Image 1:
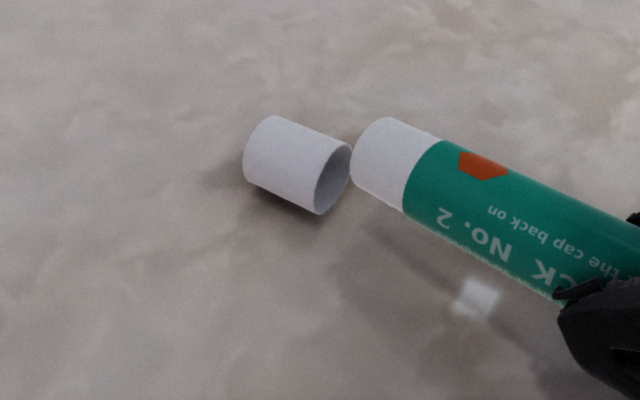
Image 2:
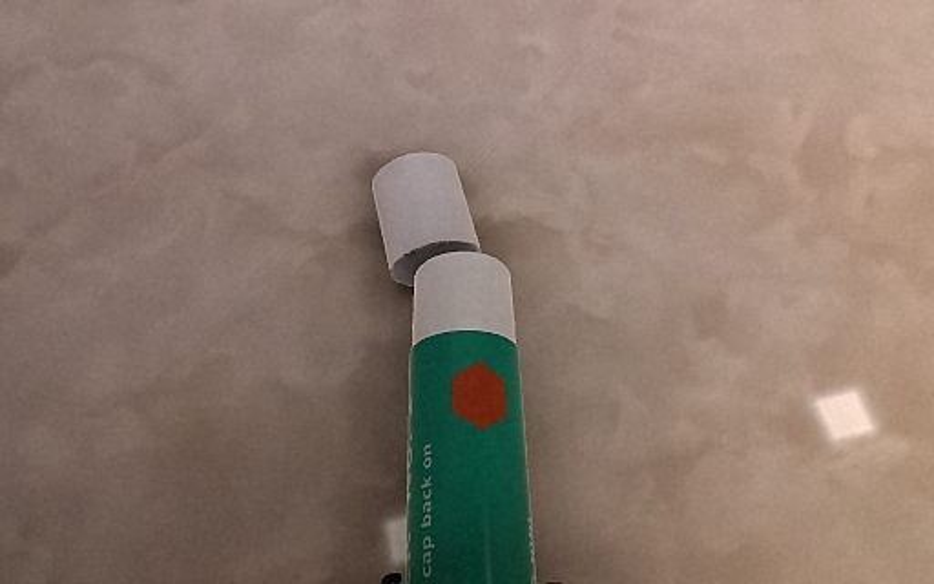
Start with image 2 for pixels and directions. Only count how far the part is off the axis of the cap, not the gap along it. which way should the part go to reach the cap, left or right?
left
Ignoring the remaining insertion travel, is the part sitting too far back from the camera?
No.
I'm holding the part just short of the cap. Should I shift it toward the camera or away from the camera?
I should shift it away from the camera.
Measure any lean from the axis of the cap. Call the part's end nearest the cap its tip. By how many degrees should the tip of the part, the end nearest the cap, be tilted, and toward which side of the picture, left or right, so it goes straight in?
12° to the left
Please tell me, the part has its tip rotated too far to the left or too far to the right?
Too far to the right.
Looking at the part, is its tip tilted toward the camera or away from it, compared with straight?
away
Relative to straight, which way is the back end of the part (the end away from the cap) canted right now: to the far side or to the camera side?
Camera side
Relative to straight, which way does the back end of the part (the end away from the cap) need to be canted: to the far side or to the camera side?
Far side
